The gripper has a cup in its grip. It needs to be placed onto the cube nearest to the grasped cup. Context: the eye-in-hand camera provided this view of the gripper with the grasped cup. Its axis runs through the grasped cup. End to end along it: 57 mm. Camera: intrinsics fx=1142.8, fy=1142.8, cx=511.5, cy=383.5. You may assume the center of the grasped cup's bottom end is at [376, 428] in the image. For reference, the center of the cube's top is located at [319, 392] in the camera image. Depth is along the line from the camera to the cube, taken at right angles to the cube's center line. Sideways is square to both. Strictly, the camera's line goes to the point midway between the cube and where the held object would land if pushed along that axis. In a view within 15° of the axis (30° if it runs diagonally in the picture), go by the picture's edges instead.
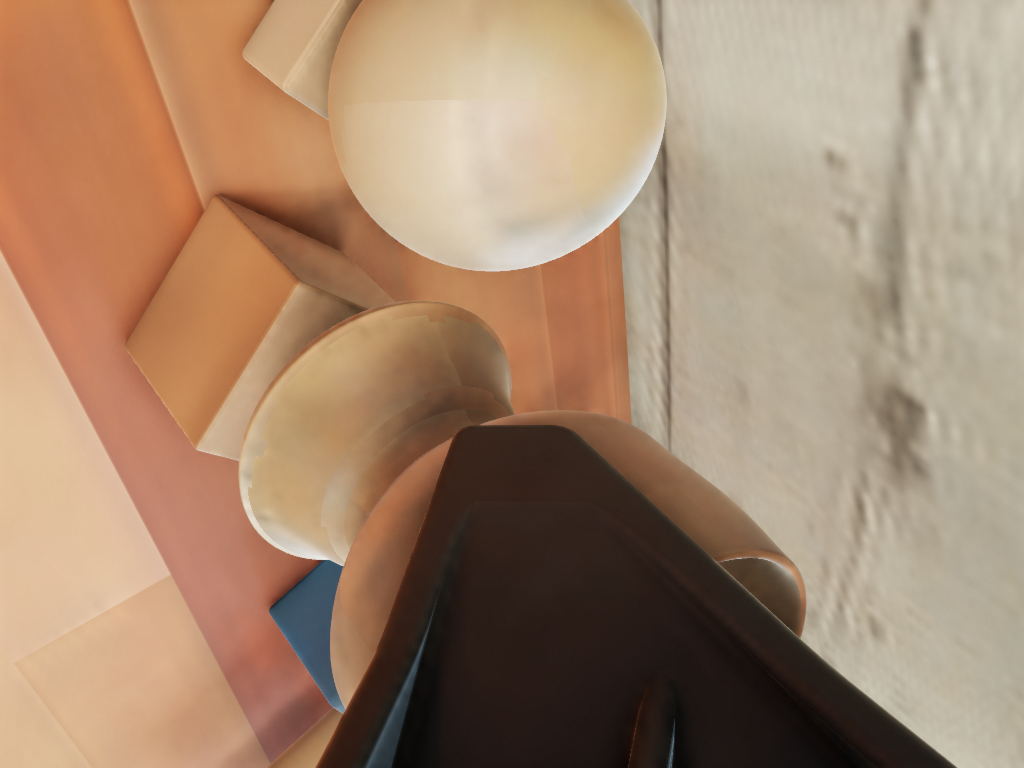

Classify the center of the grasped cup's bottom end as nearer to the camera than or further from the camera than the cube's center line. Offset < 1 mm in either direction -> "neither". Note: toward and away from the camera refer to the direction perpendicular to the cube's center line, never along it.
nearer

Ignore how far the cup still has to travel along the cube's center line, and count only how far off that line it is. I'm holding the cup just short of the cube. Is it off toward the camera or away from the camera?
It's off toward the camera.

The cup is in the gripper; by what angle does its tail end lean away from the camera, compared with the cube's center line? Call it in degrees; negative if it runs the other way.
-0.3

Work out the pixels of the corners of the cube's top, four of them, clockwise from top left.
[301, 280], [435, 339], [335, 488], [192, 450]

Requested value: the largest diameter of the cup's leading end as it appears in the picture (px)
305 px

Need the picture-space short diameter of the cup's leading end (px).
206 px

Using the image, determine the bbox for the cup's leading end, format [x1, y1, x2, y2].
[234, 296, 501, 548]

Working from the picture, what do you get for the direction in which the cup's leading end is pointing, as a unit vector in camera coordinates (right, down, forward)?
[-0.56, -0.53, 0.64]

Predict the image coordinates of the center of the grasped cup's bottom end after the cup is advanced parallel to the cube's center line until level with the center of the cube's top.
[314, 359]
